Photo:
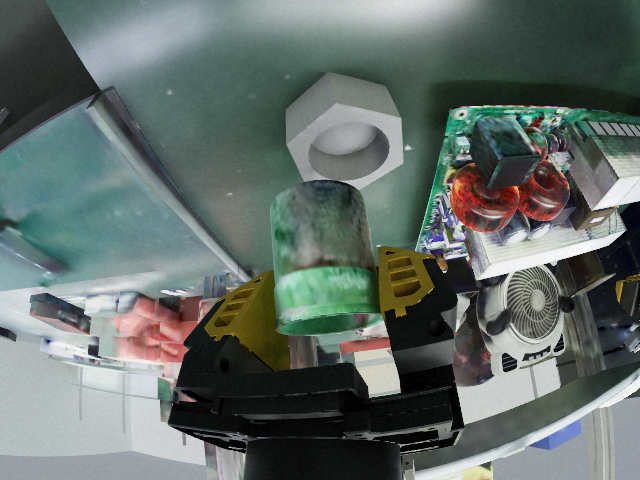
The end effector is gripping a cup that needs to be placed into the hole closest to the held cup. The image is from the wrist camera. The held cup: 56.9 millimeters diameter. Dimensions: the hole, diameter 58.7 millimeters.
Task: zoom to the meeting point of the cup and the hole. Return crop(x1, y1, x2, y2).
crop(150, 80, 500, 430)
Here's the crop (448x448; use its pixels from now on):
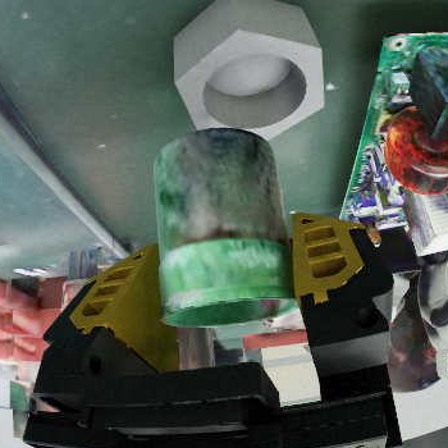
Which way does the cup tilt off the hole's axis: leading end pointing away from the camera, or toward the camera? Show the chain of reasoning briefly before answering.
If it were straight, the cup would be seen about 55° from end-on
It's seen about 57° from end-on
Its back end leans 57 - 55 = 2° away from the camera, so its leading end points toward the camera
Answer: Toward
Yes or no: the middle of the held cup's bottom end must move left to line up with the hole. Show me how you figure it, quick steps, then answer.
Leading end at (214,163), hole at (255,94)
Gap along the axis ≈ 47.0 mm
Pushed straight in, it lands at (206,94)
Its miss has a component of 47.9 px left
Scale that way ≈ 1.82 px/mm
Offset = 47.9 / 1.82 = 26.3 mm
Answer: No
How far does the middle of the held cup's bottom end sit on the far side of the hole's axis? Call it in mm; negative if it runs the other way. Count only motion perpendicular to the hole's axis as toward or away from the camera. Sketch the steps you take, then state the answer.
Leading end at (214,163), hole at (255,94)
Gap along the axis ≈ 47.0 mm
Pushed straight in, it lands at (206,94)
Its miss has a component of 8.0 px toward the camera
Scale that way ≈ 1.28 px/mm
Offset = 8.0 / 1.28 = 6.2 mm
Answer: -6.2
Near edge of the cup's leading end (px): (203,126)
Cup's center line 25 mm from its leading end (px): (220,211)
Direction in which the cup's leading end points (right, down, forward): [-0.10, -0.88, 0.46]
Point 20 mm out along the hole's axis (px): (261,120)
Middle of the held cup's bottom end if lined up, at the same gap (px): (270,162)
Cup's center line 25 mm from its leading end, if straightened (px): (219,210)
